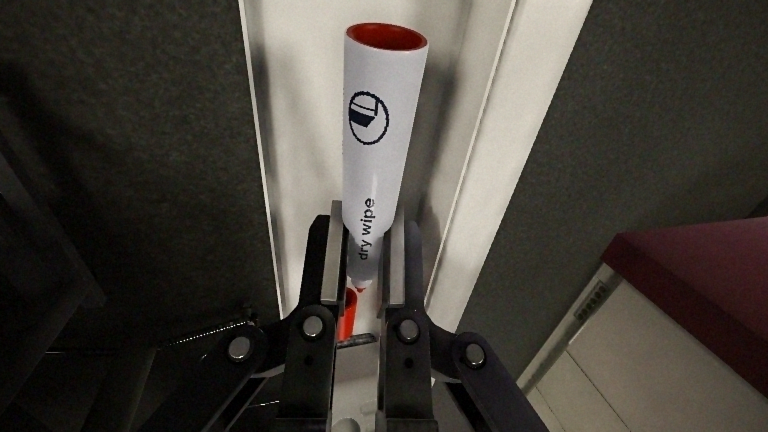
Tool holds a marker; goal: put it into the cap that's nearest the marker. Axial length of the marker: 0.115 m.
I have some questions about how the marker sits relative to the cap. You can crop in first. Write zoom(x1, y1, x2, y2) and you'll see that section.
zoom(320, 250, 420, 350)
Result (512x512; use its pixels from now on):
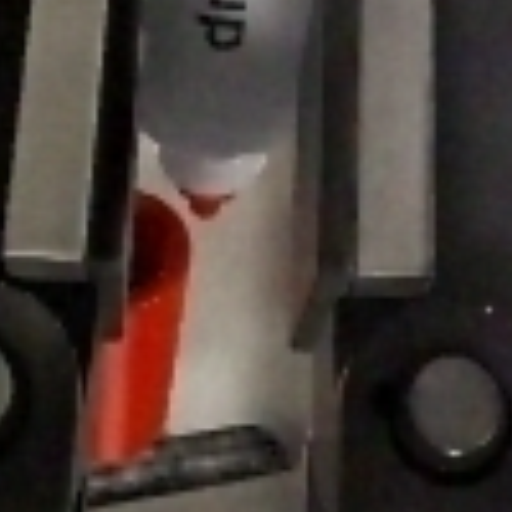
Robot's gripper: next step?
Tilt the marker's back end 12° to the far side, pivoting on its leading end. Move the marker 8.9 mm left and 2.1 mm to the far side. Then slide it straight in.
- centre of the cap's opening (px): [112, 244]
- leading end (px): [204, 215]
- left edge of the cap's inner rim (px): [54, 242]
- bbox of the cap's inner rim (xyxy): [54, 200, 169, 291]
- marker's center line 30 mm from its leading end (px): [222, 39]
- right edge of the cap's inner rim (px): [170, 245]
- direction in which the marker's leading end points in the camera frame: [-0.11, 0.67, 0.73]
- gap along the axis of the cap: 7.1 mm
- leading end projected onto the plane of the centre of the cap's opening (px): [200, 262]
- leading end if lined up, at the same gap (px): [113, 196]
